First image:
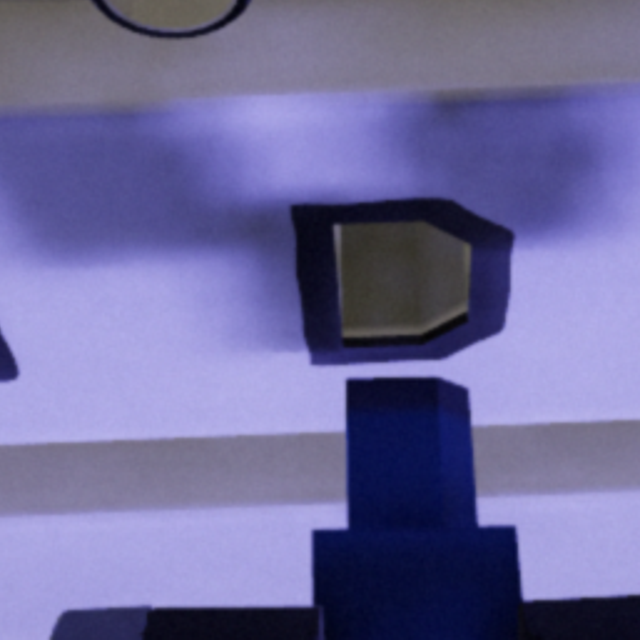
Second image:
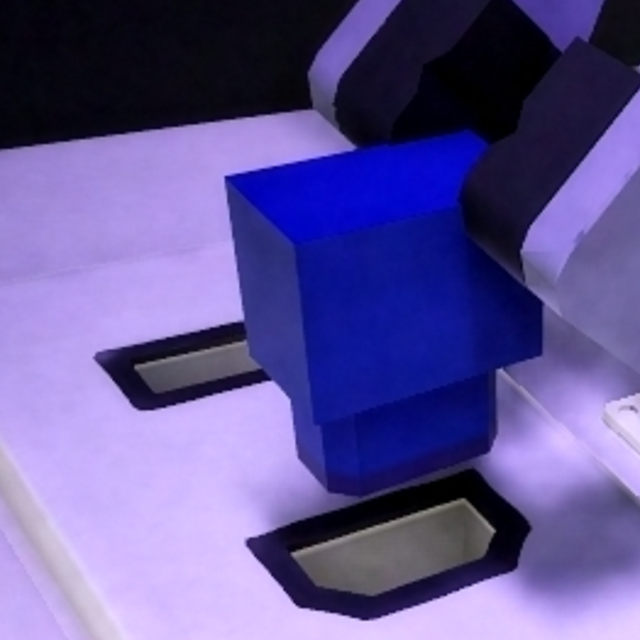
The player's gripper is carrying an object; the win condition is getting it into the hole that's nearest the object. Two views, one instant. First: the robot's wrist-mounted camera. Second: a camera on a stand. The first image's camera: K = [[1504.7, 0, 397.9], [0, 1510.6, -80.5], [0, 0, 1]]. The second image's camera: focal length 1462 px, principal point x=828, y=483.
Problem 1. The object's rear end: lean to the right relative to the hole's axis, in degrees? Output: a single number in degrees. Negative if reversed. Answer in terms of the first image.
0

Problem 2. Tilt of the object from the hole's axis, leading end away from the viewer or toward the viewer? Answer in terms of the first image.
toward

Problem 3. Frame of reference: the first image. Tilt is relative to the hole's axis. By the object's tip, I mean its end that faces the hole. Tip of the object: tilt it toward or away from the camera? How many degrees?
Away, 3°
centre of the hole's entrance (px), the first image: x=403, y=287
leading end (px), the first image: x=409, y=425
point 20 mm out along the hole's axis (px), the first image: x=415, y=560
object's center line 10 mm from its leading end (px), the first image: x=414, y=574
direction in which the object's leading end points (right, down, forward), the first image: [-0.03, -0.77, 0.64]
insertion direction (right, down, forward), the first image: [-0.04, -0.73, 0.68]
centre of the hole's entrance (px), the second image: x=403, y=546
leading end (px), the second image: x=405, y=452
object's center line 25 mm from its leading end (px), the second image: x=389, y=200
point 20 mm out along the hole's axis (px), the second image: x=402, y=366
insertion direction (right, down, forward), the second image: [-0.17, 0.80, 0.58]
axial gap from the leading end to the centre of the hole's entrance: 10.8 mm
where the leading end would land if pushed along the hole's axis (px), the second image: x=405, y=545
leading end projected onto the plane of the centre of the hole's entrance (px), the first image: x=403, y=286
